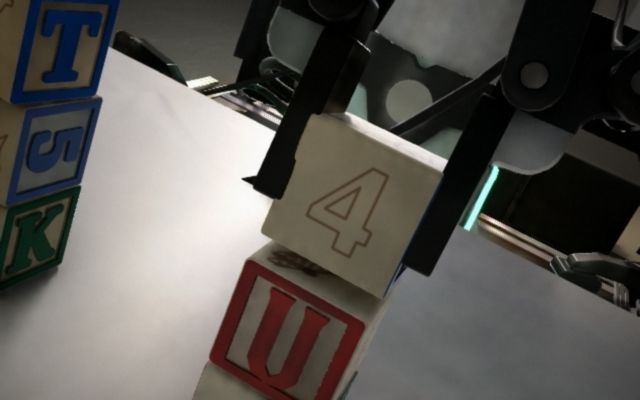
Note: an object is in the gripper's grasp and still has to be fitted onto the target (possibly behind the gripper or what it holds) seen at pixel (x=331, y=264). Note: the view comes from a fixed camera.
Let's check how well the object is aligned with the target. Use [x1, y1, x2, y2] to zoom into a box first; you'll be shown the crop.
[200, 70, 500, 370]
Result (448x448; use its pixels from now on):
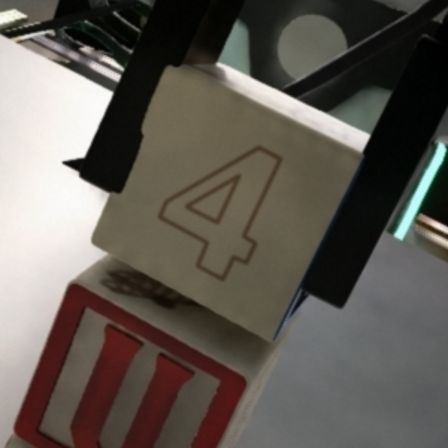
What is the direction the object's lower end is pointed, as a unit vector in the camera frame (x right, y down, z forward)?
[-0.40, 0.89, 0.23]
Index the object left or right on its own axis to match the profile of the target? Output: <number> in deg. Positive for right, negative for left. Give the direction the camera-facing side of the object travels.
+1
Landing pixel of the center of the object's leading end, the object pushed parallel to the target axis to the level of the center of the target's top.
(197, 291)
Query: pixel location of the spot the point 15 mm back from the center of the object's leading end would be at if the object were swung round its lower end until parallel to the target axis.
(242, 192)
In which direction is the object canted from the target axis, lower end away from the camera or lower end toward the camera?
toward
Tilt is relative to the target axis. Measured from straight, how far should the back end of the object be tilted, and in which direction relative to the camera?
9°, toward the camera
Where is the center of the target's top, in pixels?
(195, 290)
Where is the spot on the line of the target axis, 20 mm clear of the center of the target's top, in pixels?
(245, 178)
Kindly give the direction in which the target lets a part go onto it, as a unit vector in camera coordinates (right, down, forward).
[-0.36, 0.86, 0.37]
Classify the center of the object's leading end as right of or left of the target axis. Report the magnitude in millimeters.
0.4 mm right
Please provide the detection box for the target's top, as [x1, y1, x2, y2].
[69, 218, 306, 379]
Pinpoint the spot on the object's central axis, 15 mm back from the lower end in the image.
(245, 189)
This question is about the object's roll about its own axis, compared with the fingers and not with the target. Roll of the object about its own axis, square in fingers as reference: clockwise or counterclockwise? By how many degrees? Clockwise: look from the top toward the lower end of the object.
2° clockwise
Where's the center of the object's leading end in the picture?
(204, 276)
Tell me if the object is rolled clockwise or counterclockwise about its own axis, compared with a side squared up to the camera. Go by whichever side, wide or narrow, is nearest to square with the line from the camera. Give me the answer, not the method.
clockwise
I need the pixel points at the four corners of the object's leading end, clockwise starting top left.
(86, 245), (150, 219), (309, 304), (271, 346)
